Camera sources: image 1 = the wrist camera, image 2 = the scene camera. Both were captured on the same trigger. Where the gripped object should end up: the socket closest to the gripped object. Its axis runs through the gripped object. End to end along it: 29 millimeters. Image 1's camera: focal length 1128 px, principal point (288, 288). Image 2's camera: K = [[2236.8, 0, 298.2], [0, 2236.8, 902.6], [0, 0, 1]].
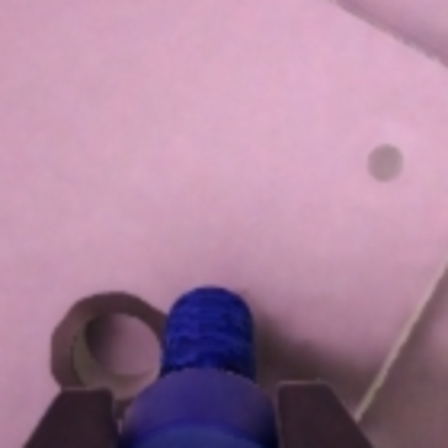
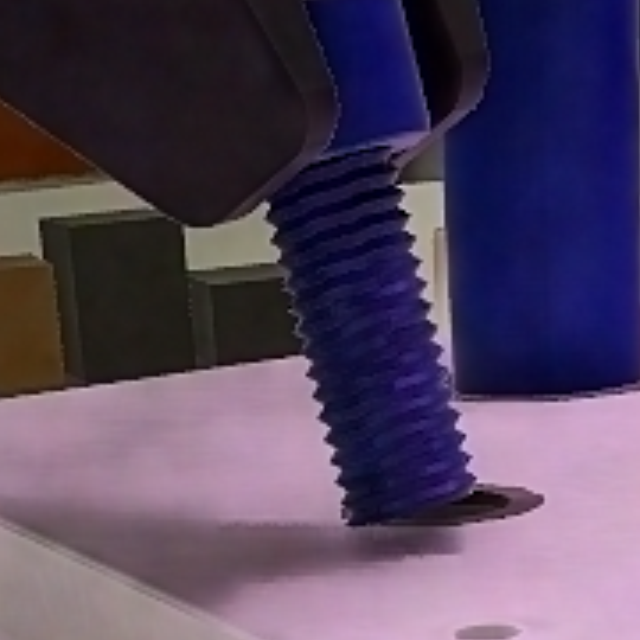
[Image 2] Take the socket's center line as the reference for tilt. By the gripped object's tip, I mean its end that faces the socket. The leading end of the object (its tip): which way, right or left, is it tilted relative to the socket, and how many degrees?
Right, 11°

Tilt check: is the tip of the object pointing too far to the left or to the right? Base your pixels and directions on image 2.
right

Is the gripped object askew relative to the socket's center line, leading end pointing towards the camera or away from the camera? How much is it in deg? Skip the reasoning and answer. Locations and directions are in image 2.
Towards, 8 deg

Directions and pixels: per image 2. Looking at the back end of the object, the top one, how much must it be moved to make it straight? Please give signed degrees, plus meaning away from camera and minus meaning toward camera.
-8°

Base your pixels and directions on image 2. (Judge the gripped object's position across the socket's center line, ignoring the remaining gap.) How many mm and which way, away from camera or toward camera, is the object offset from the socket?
9.8 mm toward the camera.

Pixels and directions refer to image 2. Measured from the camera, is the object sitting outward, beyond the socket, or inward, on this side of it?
Inward
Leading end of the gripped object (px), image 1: (210, 322)
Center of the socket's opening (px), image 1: (116, 357)
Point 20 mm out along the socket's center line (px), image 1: (87, 420)
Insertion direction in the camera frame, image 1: [-0.03, -0.19, 0.98]
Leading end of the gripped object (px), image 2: (413, 510)
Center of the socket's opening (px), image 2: (442, 504)
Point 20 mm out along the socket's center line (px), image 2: (425, 178)
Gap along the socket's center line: 1.8 mm
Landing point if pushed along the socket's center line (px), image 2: (415, 539)
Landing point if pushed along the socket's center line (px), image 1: (211, 318)
